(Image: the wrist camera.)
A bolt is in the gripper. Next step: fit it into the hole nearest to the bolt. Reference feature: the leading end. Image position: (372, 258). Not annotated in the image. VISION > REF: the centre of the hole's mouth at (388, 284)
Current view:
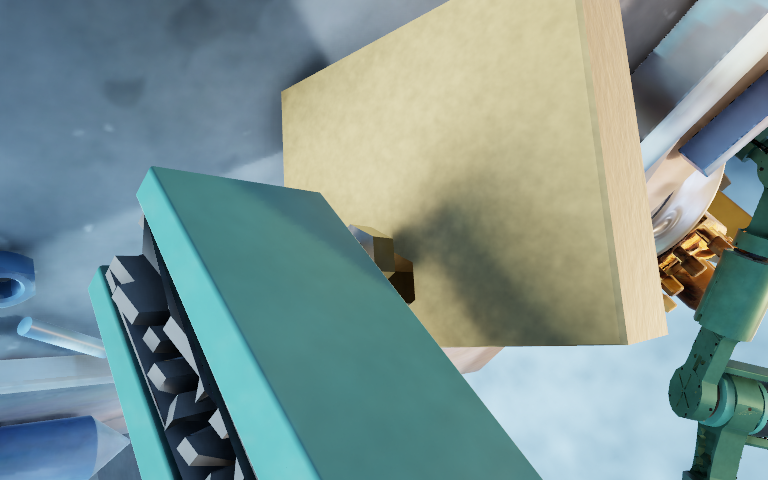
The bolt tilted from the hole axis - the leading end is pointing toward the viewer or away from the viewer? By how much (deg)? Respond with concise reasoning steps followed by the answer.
If it were straight, the bolt would be seen about 42° from end-on
It's seen about 42° from end-on
Its back end leans 42 - 42 = 0°
Answer: 0°
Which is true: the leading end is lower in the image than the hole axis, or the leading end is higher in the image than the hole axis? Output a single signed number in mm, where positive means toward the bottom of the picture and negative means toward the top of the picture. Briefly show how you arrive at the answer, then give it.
Leading end at (372, 258), hole at (388, 284)
Gap along the axis ≈ 7.1 mm
Pushed straight in, it lands at (398, 260)
Its miss has a component of 23.7 px toward the top of the picture
Scale that way ≈ 5.46 px/mm
Offset = 23.7 / 5.46 = 4.3 mm
Answer: -4.3
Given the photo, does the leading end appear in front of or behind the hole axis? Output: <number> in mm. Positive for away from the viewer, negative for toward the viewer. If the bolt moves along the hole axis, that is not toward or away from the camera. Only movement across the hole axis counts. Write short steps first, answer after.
Leading end at (372, 258), hole at (388, 284)
Gap along the axis ≈ 7.1 mm
Pushed straight in, it lands at (398, 260)
Its miss has a component of 8.9 px toward the viewer
Scale that way ≈ 4.17 px/mm
Offset = 8.9 / 4.17 = 2.1 mm
Answer: -2.1
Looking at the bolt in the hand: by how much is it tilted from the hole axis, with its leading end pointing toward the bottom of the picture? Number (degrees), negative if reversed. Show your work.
Leading end at (372, 258)
10 mm back along its center line: (329, 255)
If it were straight, that would be at (329, 255)
The difference has a component of 0.3 px toward the bottom of the picture
At about 6.37 px/mm, that's 0.3 / 6.37 = 0.0 mm
Its back end leans asin(0.0 / 10) = 0° that way
Answer: 0
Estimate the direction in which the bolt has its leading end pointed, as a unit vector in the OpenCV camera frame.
[0.66, 0.07, 0.75]
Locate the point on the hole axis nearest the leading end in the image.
(362, 283)
